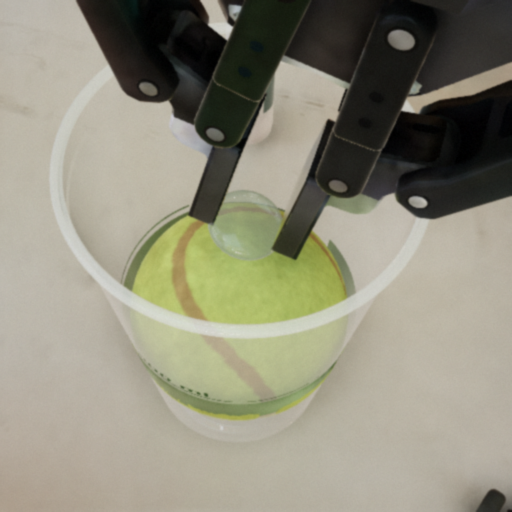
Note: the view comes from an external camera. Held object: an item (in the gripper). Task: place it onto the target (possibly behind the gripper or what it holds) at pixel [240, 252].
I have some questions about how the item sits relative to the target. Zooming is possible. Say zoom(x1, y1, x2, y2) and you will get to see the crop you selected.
zoom(200, 170, 330, 300)
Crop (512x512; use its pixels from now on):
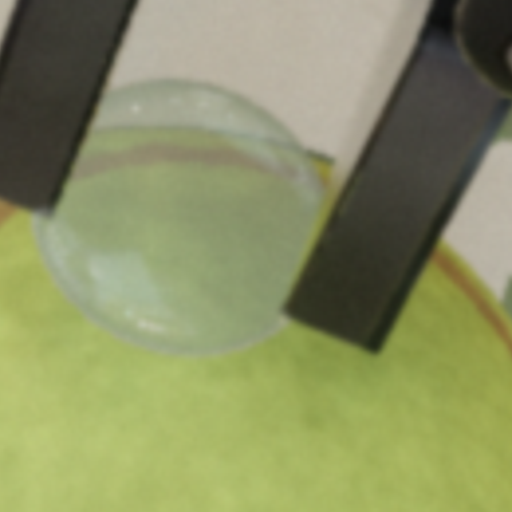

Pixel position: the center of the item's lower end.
(172,237)

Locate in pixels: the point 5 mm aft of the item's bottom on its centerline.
(188,201)

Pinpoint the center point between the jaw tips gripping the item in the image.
(206,154)

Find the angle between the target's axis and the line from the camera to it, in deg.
33°

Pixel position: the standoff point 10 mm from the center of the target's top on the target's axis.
(161,246)

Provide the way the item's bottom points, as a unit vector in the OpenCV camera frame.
[-0.22, 0.46, 0.86]

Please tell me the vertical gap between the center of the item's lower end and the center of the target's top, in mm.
8 mm

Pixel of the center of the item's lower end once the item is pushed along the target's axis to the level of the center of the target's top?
(171,301)

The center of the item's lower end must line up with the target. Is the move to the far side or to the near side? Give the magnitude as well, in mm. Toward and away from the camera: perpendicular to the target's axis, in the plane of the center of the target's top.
Near side, 2 mm

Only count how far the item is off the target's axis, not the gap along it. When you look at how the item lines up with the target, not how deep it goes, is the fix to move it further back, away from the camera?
No

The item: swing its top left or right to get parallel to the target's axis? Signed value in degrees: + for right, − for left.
-12

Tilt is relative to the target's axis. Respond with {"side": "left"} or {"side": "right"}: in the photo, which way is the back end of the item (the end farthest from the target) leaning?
{"side": "right"}

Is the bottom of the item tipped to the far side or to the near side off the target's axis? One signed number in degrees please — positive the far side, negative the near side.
+4

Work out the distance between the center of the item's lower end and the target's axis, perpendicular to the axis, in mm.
2 mm
